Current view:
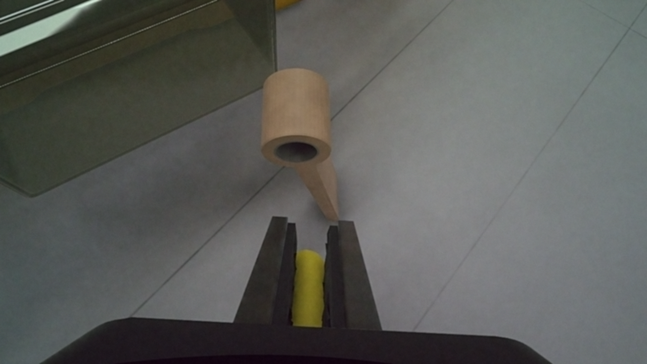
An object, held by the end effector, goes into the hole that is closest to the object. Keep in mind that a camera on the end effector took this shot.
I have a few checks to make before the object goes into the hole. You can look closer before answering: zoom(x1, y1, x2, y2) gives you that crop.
zoom(180, 90, 450, 360)
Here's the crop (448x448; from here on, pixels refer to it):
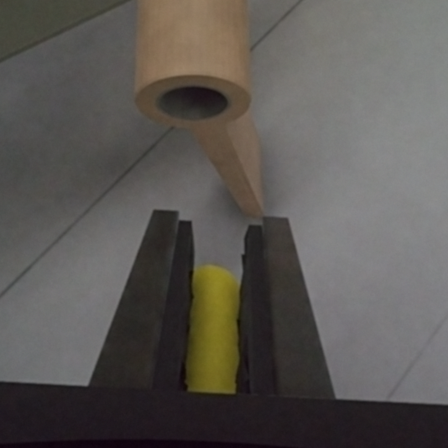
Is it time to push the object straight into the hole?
Not yet. Swing the object's back end 8° to the far side, pivoting on its leading end. Shift the object 2 mm left and 2 mm to the near side. Then guide it straight in.
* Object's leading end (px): (208, 267)
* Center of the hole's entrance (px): (193, 103)
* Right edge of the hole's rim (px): (228, 103)
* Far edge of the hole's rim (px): (193, 119)
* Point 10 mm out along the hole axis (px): (193, 153)
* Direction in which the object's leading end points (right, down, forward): [-0.04, -0.85, 0.53]
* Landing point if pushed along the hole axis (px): (206, 107)
